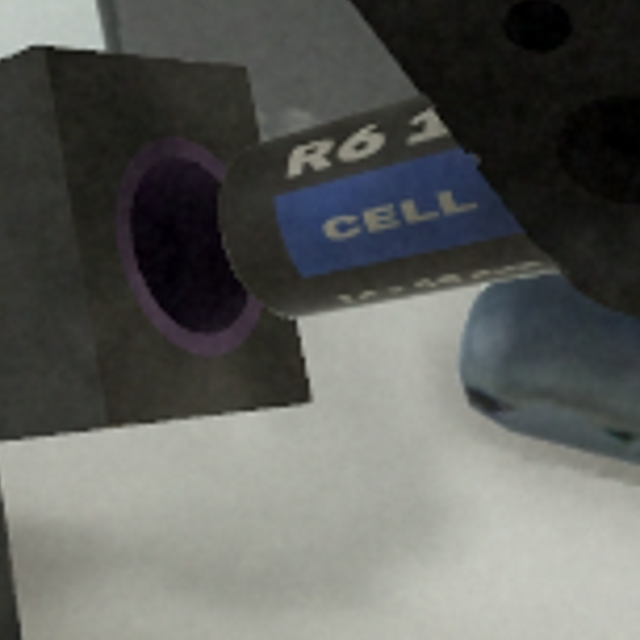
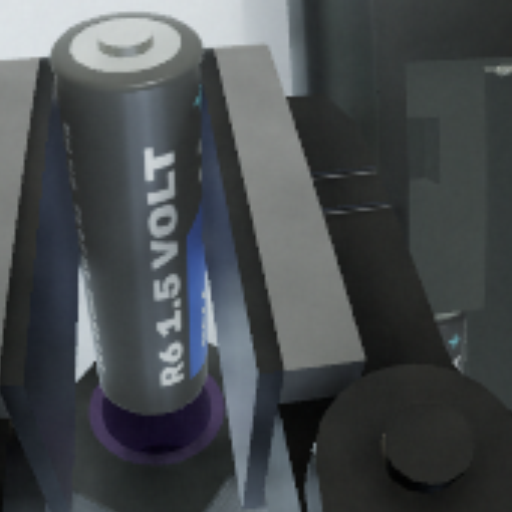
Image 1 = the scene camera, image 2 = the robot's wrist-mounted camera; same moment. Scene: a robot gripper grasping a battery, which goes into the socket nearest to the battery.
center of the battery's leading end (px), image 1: (271, 231)
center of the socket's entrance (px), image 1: (193, 244)
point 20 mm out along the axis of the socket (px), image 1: (420, 189)
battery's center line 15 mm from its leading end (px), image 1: (454, 187)
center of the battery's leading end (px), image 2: (153, 373)
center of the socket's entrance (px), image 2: (156, 407)
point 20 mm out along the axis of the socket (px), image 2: (149, 313)
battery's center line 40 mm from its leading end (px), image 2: (131, 120)
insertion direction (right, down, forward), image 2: [0.03, 0.84, 0.54]
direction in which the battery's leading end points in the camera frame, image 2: [0.04, 0.84, 0.54]
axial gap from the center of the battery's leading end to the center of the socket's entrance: 7 mm
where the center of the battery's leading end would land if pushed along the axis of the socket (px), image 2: (155, 404)
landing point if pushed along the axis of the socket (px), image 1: (197, 249)
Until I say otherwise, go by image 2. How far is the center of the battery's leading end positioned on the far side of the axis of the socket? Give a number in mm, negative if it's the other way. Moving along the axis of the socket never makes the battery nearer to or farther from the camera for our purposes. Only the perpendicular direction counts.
+1
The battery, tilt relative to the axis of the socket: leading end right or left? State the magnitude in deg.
0°
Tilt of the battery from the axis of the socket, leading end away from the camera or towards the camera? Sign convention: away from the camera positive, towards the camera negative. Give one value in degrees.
0
